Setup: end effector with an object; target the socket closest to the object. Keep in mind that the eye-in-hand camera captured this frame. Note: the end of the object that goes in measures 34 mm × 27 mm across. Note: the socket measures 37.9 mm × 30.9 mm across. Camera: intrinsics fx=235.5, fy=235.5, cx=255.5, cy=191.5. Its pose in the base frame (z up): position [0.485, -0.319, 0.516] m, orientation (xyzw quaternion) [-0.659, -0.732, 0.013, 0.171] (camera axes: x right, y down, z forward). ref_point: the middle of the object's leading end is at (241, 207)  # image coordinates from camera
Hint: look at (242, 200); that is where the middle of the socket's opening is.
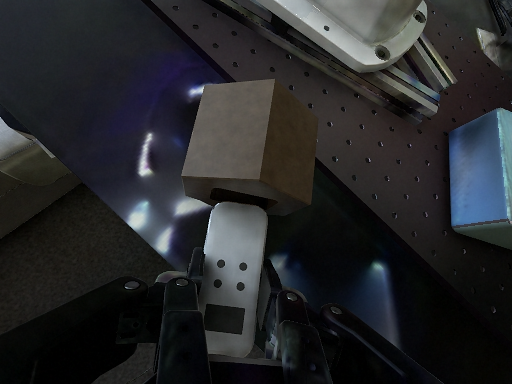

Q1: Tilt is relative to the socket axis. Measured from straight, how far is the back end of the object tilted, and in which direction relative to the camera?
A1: 2°, toward the camera
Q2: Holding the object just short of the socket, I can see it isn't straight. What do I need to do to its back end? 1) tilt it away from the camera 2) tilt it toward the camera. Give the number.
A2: 1
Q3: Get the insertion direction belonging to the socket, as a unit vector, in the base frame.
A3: [-1.00, 0.08, 0.00]
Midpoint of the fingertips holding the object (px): (230, 267)
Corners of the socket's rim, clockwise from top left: (212, 186), (280, 201), (265, 210), (209, 199)
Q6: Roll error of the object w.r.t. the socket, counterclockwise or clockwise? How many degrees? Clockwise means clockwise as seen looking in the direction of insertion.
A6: Counterclockwise, 9 degrees
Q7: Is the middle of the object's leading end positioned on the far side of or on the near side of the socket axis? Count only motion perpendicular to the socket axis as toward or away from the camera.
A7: Far side
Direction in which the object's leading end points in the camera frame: [0.13, -0.94, 0.31]
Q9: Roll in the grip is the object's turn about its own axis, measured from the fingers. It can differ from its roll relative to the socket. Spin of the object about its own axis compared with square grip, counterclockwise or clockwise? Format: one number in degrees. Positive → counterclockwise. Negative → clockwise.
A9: +7
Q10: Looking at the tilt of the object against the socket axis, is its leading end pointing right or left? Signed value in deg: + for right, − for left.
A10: -1
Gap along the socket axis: 2.0 mm
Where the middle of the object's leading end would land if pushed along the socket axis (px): (241, 204)
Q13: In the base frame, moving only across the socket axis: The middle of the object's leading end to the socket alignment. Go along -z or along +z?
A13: +z
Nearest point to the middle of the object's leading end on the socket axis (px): (241, 203)
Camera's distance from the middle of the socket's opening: 14.1 cm
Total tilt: 2 degrees
